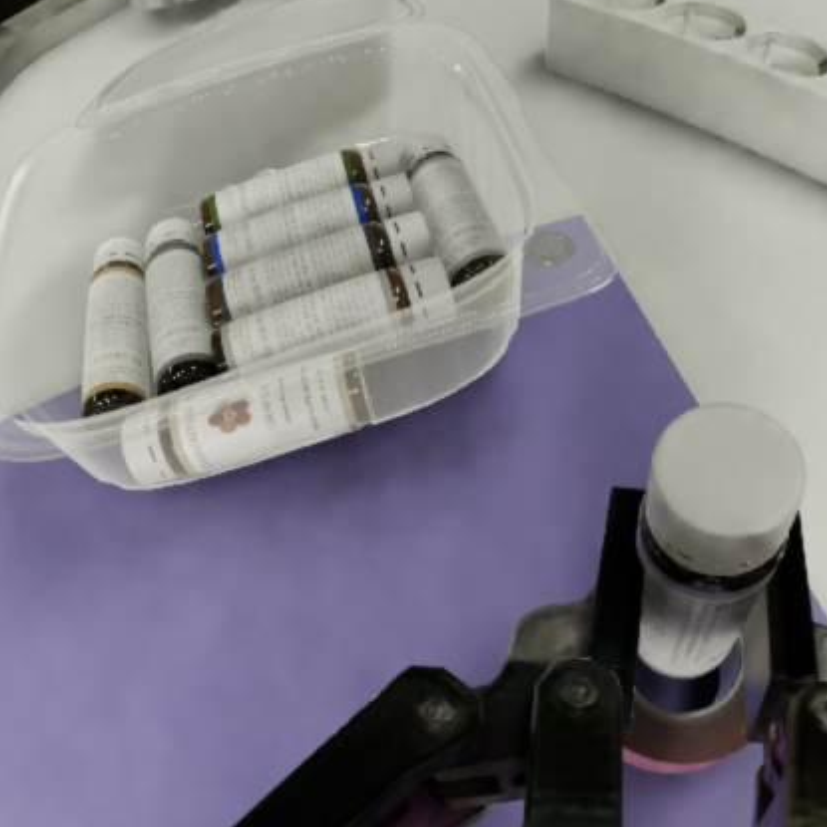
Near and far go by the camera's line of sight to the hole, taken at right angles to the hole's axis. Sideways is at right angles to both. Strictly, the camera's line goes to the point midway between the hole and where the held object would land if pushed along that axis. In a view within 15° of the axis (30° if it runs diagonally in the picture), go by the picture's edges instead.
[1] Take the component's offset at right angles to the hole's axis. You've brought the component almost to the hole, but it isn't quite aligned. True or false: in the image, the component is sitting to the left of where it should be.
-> True
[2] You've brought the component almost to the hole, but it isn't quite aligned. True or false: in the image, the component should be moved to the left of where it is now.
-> False
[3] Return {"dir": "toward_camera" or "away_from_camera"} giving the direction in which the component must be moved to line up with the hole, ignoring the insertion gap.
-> {"dir": "toward_camera"}
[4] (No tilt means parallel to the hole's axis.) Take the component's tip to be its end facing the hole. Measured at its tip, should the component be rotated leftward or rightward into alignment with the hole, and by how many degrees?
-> Leftward, 3.6°
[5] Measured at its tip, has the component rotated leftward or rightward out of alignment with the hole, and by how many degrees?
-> Rightward, 3.6°
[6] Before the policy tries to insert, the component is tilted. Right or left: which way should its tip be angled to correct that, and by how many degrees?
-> Left, 3.6 degrees
